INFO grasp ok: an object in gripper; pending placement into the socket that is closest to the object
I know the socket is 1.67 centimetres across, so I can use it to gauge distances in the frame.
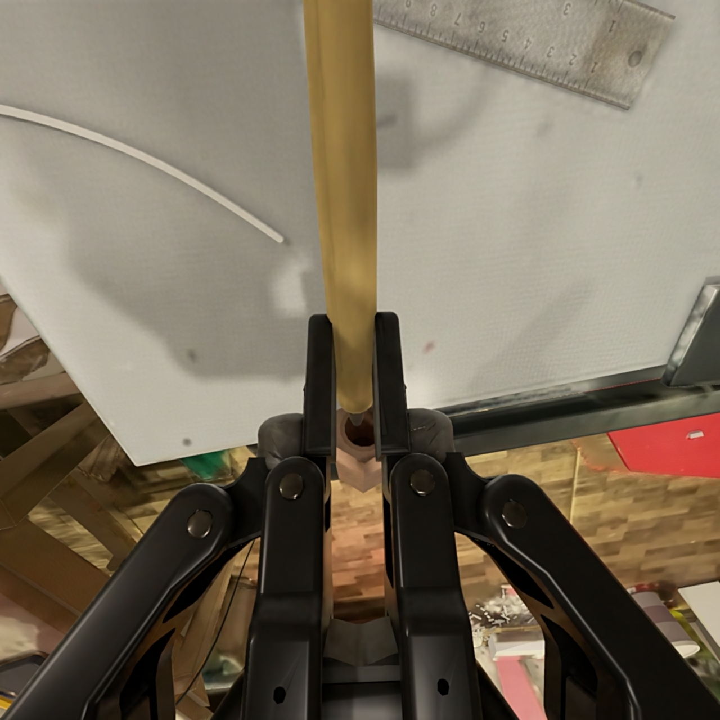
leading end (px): (356, 422)
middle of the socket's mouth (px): (364, 427)
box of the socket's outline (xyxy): [344, 410, 383, 446]
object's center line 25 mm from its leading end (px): (355, 390)
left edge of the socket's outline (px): (344, 427)
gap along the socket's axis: 0.5 mm
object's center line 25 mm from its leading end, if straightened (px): (356, 394)
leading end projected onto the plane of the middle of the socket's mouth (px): (356, 423)
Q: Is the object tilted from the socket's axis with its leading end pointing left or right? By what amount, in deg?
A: 0.6 degrees right
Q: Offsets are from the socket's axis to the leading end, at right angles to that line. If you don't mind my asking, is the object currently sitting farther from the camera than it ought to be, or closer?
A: farther
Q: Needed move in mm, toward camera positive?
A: 2.2 mm
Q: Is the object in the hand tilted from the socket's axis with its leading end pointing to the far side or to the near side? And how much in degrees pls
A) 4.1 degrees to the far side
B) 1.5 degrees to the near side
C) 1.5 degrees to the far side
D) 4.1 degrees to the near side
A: D
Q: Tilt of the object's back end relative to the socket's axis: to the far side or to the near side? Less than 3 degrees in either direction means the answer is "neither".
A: far side
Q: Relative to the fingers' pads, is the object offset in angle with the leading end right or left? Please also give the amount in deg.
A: 1.3 degrees right
